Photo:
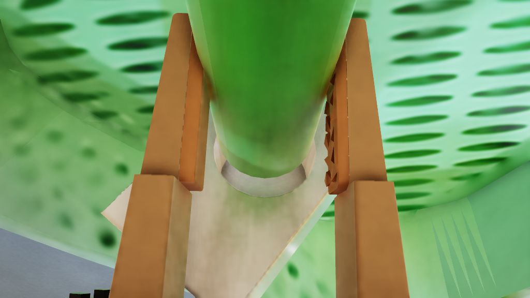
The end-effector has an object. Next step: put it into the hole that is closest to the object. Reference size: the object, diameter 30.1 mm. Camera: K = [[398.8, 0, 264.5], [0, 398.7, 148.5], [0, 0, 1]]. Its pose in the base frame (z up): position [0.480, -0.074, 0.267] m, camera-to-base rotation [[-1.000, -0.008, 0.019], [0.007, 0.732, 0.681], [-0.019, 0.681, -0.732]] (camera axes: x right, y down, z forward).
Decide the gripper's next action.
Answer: Tilt the object's back end 4° away from the camera, pivoting on its leading end. Shift the object 3.7 mm towards the camera. Then push it straight in.
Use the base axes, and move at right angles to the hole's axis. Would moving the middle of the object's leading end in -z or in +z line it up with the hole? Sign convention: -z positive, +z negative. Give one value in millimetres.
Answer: -3.5
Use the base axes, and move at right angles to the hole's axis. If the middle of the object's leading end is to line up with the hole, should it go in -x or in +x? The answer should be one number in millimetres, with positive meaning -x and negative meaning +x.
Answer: 0.1
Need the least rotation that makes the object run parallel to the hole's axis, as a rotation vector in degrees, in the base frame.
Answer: [4, 0, 0]
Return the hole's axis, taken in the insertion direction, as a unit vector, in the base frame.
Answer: [0.04, 0.94, -0.35]
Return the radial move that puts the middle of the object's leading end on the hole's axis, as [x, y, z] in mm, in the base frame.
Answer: [-0.1, 1.3, 3.5]
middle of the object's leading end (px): (265, 133)
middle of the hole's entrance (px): (265, 148)
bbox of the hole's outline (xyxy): [213, 105, 316, 197]
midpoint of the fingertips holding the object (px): (268, 36)
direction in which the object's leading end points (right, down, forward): [-0.01, 0.39, 0.92]
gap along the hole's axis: 3.8 mm
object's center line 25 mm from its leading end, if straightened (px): (267, 86)
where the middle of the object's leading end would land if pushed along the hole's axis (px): (264, 138)
